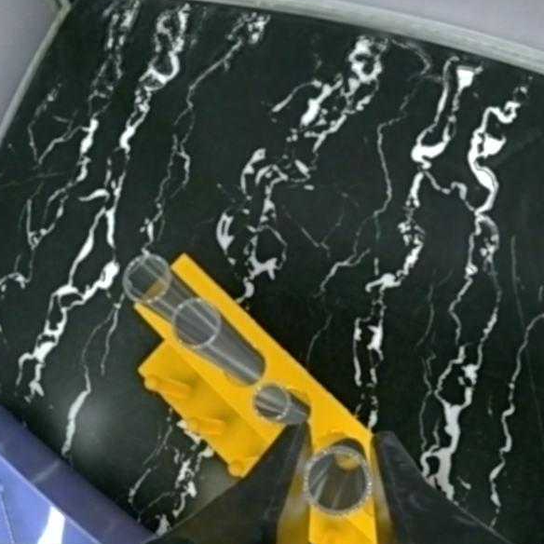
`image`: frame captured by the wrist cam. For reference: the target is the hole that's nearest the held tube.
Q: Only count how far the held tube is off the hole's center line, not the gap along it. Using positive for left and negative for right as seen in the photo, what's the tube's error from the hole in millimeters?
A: -6.8 mm
